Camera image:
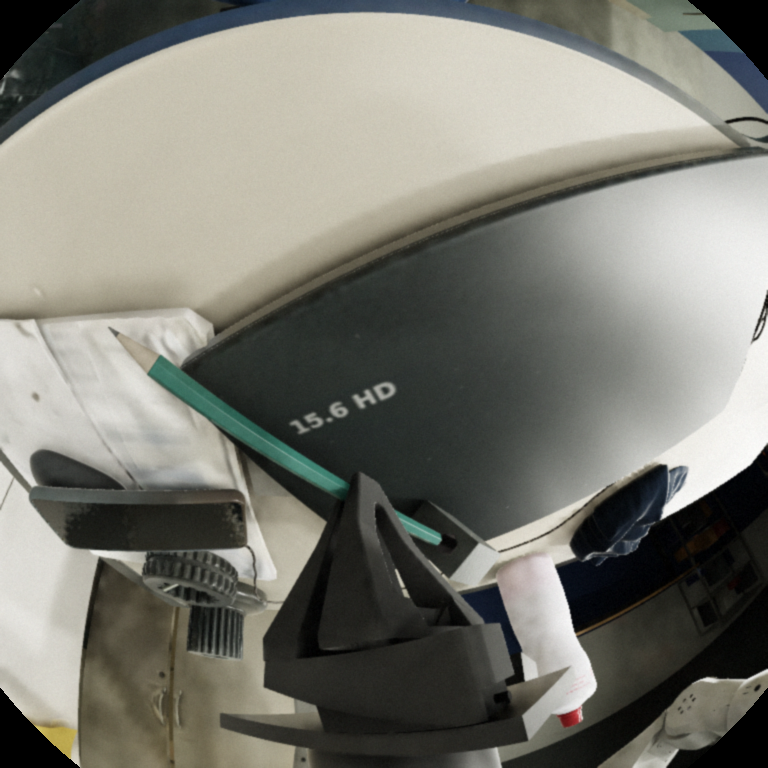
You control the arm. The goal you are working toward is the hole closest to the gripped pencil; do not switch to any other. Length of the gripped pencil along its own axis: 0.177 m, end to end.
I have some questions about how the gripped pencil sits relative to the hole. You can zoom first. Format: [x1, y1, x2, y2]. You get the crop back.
[390, 490, 490, 590]
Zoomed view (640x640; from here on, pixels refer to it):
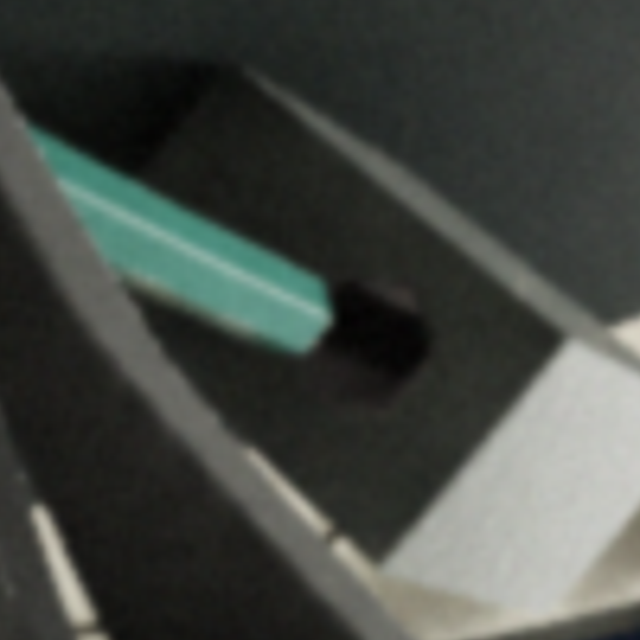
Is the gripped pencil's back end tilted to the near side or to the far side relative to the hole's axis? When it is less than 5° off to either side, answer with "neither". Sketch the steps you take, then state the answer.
Leading end at (299, 317)
20 mm back along its center line: (175, 257)
If it were straight, that would be at (175, 257)
The difference has a component of 0.3 px to the far side
At about 10.03 px/mm, that's 0.3 / 10.03 = 0.0 mm
Its back end leans asin(0.0 / 20) = 0° that way
Answer: neither
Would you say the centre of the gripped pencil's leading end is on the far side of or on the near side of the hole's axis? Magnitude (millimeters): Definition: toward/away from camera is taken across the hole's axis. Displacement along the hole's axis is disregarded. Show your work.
Leading end at (299, 317), hole at (365, 343)
Gap along the axis ≈ 8.9 mm
Pushed straight in, it lands at (348, 339)
Its miss has a component of 17.5 px to the far side
Scale that way ≈ 9.42 px/mm
Offset = 17.5 / 9.42 = 1.9 mm
Answer: 1.9 mm to the far side
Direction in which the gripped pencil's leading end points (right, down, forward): [0.60, 0.57, 0.56]
